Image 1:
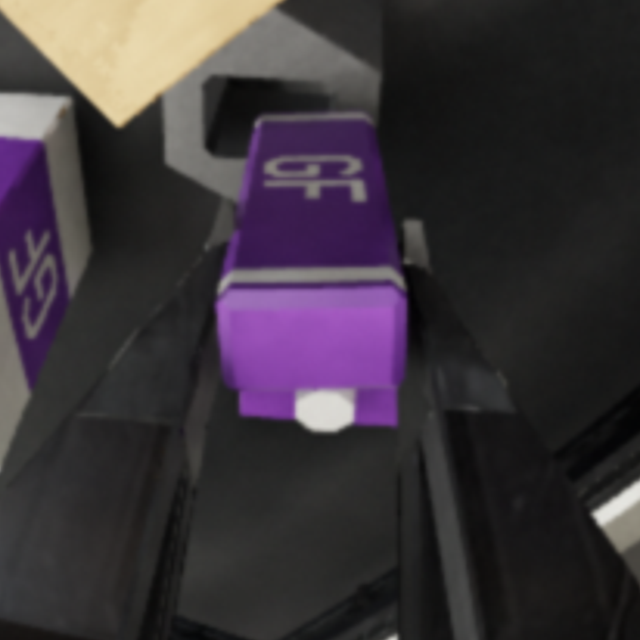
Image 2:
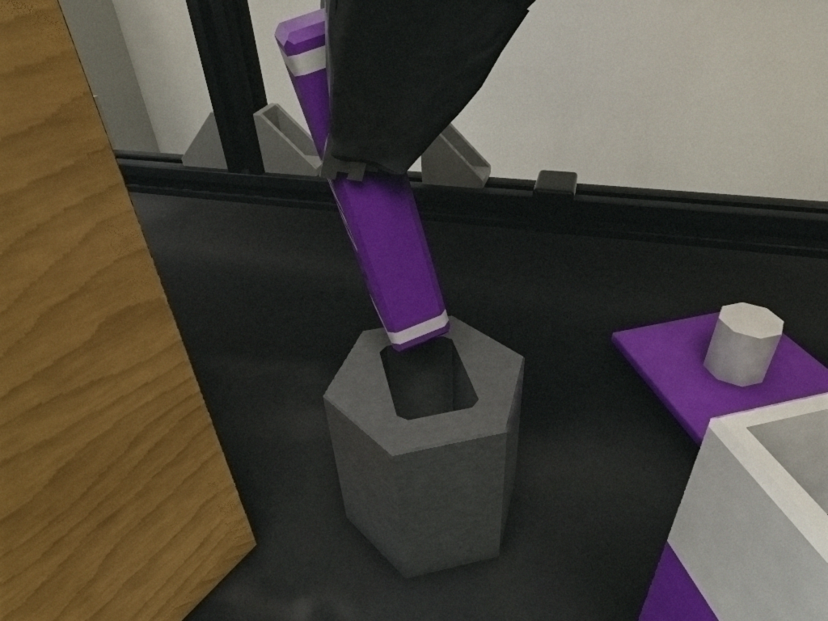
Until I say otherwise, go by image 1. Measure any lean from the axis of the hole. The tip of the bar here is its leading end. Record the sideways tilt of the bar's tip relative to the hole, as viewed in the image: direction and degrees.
Left, 2°

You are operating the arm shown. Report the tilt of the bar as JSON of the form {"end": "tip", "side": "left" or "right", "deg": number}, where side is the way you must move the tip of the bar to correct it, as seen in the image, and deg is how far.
{"end": "tip", "side": "right", "deg": 2}

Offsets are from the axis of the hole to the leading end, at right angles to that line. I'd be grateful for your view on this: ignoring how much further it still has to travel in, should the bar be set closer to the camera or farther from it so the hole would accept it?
farther

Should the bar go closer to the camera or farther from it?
Farther

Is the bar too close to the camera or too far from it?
Too close

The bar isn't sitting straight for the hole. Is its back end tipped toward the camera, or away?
Toward

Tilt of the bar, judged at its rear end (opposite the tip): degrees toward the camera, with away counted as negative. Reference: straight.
12°

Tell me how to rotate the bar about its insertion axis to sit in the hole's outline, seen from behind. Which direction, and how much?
Clockwise, 5 degrees

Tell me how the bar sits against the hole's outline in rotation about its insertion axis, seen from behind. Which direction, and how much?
Counterclockwise, 5 degrees

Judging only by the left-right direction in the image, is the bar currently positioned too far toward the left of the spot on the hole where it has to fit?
No

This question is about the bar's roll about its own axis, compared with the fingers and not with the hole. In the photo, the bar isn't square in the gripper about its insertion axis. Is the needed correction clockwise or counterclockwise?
Clockwise

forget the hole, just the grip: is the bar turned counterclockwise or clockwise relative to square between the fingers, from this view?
counterclockwise
